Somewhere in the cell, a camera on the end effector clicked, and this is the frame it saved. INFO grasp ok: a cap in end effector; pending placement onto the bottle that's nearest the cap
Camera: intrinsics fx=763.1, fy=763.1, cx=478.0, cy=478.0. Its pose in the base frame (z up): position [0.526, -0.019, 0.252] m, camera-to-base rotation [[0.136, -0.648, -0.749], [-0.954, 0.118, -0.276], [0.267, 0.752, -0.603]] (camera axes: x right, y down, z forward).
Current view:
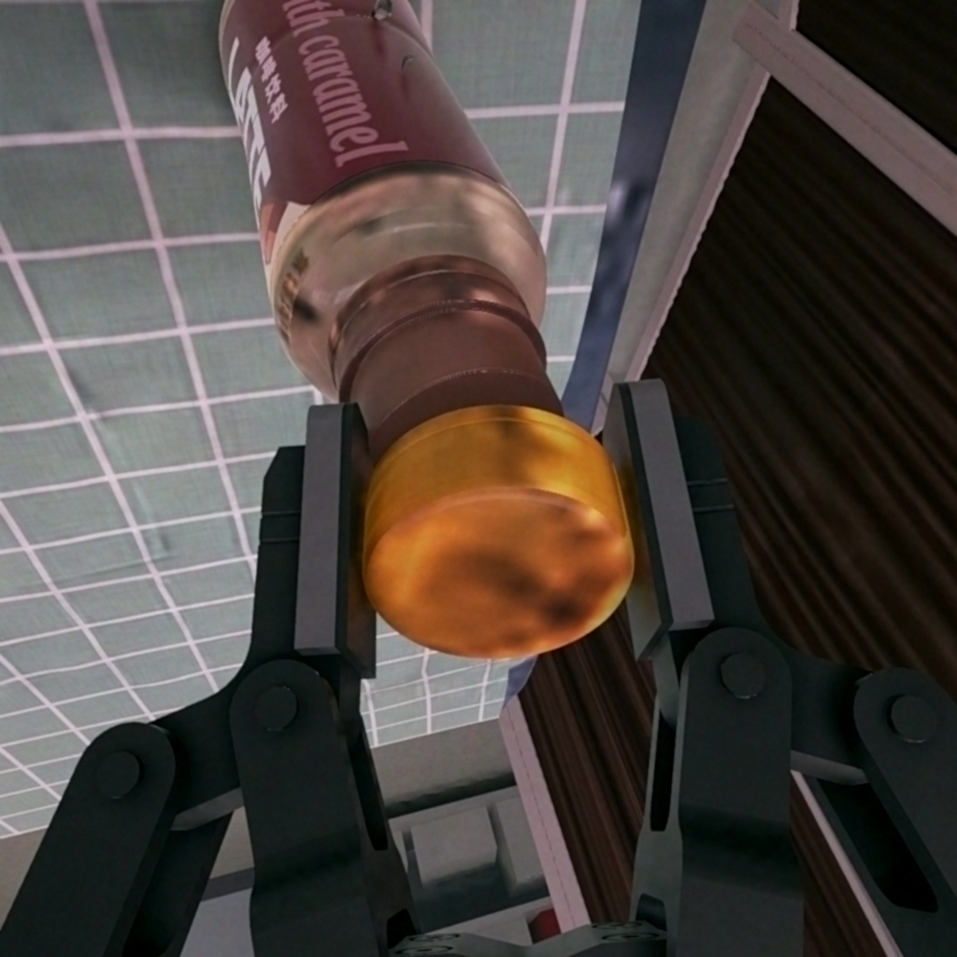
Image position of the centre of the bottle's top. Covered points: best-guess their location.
(468, 448)
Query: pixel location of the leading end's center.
(493, 504)
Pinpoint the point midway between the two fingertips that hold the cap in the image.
(489, 451)
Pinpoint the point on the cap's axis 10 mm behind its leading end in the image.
(496, 551)
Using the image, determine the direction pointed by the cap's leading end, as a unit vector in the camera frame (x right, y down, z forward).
[-0.04, -0.67, 0.74]
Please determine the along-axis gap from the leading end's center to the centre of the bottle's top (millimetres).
13
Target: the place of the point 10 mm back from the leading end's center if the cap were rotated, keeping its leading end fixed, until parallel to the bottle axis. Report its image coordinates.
(511, 556)
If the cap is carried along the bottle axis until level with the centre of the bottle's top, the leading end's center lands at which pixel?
(472, 446)
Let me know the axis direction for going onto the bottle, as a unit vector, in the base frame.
[0.00, 0.00, -1.00]
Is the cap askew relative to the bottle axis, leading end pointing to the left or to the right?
right
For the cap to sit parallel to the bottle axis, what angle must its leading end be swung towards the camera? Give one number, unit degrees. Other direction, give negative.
12
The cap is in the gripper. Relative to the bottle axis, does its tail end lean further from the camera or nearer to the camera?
nearer
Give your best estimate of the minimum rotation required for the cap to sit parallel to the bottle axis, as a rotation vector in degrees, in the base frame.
[14, -7, 0]
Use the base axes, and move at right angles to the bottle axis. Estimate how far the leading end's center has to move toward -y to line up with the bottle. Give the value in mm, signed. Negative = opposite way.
-1
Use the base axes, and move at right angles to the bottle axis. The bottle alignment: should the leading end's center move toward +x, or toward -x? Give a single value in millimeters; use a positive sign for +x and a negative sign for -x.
0
